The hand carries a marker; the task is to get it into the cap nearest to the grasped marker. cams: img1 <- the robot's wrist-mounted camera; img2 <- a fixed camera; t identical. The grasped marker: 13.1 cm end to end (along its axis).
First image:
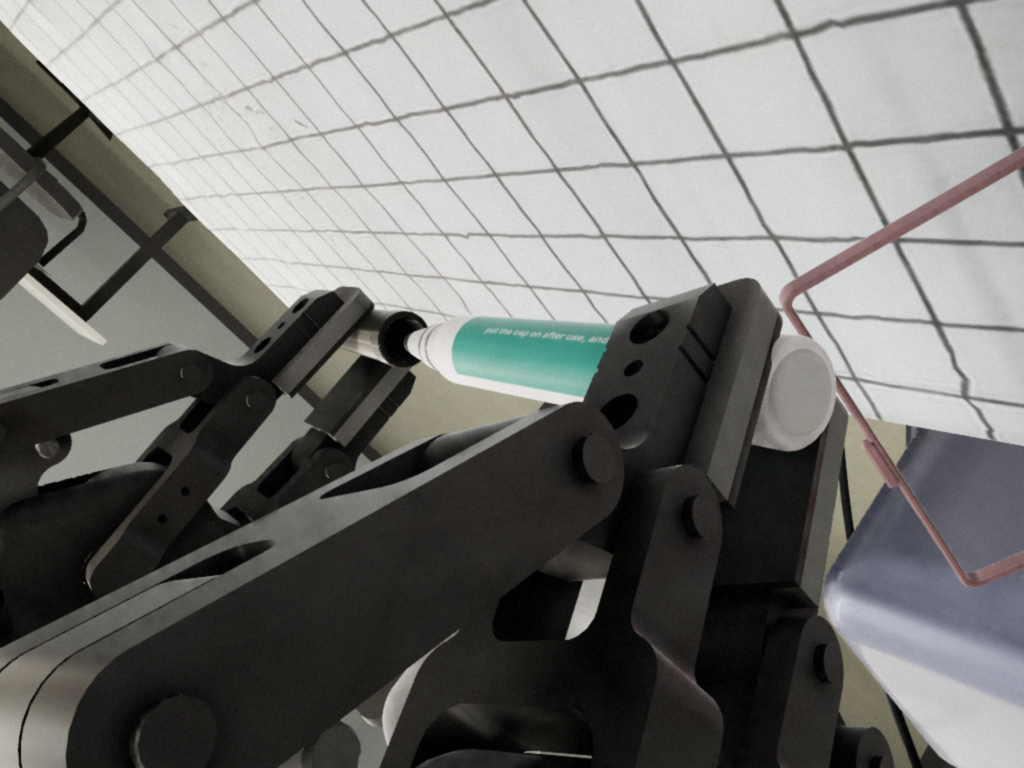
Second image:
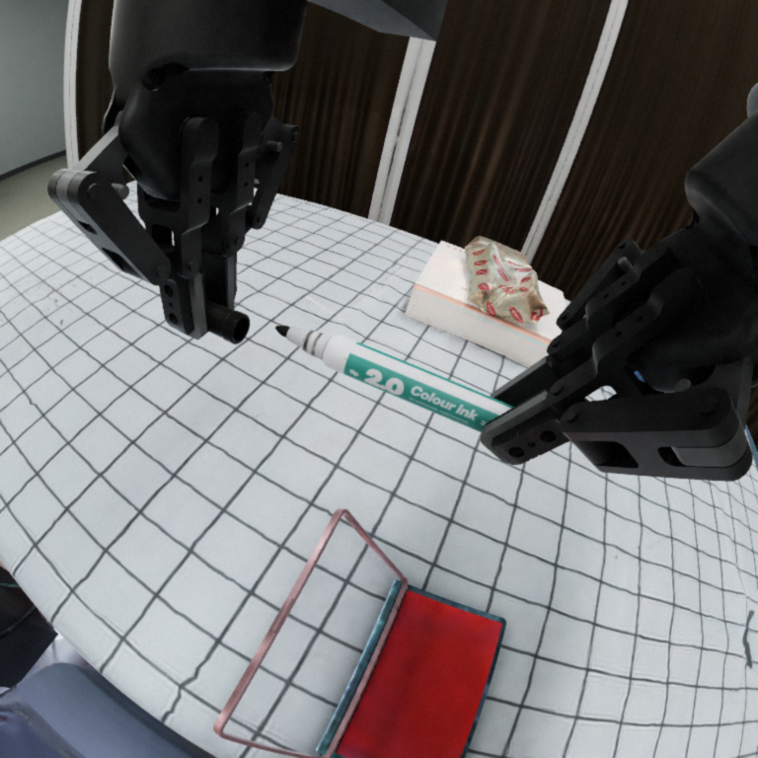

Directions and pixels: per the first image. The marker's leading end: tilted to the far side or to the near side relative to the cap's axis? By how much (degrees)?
0°
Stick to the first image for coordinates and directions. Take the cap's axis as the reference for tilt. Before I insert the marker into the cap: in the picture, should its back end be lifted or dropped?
Dropped
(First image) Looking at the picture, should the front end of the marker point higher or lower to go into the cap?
higher
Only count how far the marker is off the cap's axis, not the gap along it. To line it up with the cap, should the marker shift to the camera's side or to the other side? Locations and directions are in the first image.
the other side
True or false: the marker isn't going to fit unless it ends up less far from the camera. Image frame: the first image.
False
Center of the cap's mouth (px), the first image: (405, 339)
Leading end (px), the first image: (405, 342)
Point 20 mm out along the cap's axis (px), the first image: (438, 346)
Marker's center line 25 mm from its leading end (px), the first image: (450, 347)
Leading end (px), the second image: (275, 327)
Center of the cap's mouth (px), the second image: (241, 329)
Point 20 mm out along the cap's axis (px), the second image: (273, 343)
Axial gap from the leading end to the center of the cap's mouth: 17 mm
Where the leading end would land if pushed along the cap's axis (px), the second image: (248, 315)
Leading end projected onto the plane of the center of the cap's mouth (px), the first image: (379, 336)
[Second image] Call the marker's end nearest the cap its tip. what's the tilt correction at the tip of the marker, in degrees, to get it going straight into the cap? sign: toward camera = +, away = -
-2°
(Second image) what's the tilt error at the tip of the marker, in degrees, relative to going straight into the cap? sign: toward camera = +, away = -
+2°
